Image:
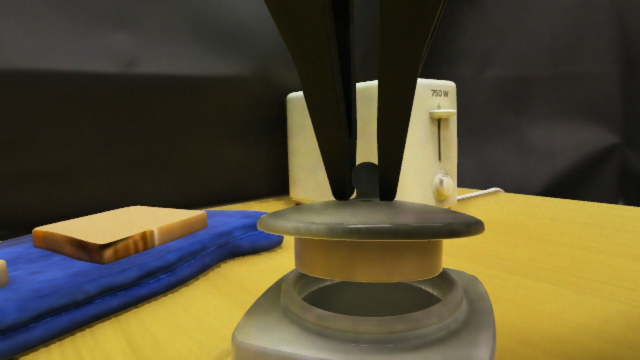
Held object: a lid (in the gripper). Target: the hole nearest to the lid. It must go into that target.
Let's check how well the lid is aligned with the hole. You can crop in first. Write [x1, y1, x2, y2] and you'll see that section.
[260, 80, 540, 360]
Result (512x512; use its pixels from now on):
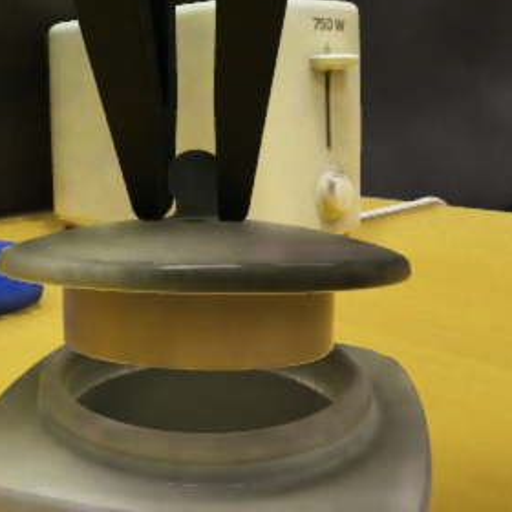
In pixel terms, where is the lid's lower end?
(195, 342)
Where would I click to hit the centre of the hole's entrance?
(200, 365)
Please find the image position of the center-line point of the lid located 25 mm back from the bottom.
(196, 162)
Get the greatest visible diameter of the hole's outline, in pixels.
281 px
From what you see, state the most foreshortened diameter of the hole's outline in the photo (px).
107 px
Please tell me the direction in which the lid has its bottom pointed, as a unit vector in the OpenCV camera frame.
[-0.01, 1.00, -0.04]
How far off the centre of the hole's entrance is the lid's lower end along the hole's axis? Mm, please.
6 mm
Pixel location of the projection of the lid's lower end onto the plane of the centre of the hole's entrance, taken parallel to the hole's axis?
(196, 383)
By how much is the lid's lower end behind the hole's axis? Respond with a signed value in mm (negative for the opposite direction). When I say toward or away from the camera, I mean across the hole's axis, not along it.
-7
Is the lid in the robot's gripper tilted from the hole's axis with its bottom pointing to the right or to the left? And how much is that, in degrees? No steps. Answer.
left, 1.4°
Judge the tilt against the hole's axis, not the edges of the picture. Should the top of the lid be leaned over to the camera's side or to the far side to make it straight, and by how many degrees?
To the camera's side, 10.1 degrees.
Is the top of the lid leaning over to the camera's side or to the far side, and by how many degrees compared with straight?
To the far side, 10.1 degrees.
